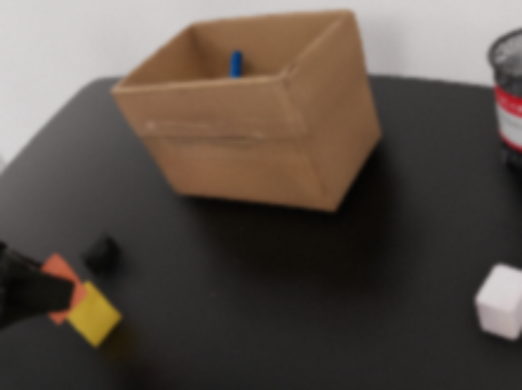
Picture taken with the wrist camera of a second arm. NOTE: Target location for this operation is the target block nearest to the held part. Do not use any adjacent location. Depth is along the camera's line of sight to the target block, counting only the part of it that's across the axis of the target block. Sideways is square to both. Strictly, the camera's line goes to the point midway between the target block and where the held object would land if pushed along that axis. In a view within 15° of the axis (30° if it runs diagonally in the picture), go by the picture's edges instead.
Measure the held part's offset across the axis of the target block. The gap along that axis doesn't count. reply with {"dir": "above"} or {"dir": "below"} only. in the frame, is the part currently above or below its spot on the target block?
{"dir": "below"}

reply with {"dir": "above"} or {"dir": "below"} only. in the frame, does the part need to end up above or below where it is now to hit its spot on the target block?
{"dir": "above"}

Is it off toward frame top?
No
